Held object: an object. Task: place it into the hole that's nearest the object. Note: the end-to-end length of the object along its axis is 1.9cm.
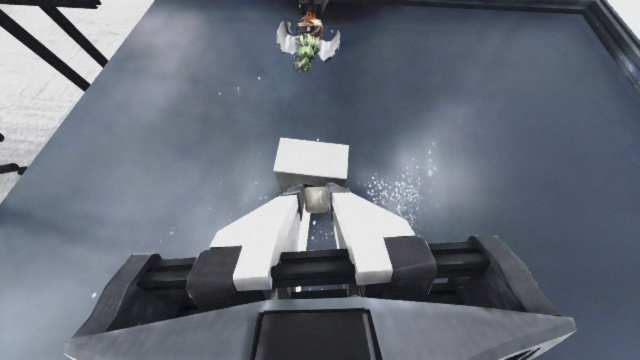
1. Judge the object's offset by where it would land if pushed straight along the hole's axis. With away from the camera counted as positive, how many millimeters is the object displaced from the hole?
-10.6 mm

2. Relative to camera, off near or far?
Near

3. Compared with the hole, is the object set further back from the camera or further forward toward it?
Further forward

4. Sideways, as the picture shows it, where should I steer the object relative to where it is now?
Further left

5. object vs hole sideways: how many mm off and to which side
7.9 mm, right

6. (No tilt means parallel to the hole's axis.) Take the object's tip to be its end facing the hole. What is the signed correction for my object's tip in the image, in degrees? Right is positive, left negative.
9°
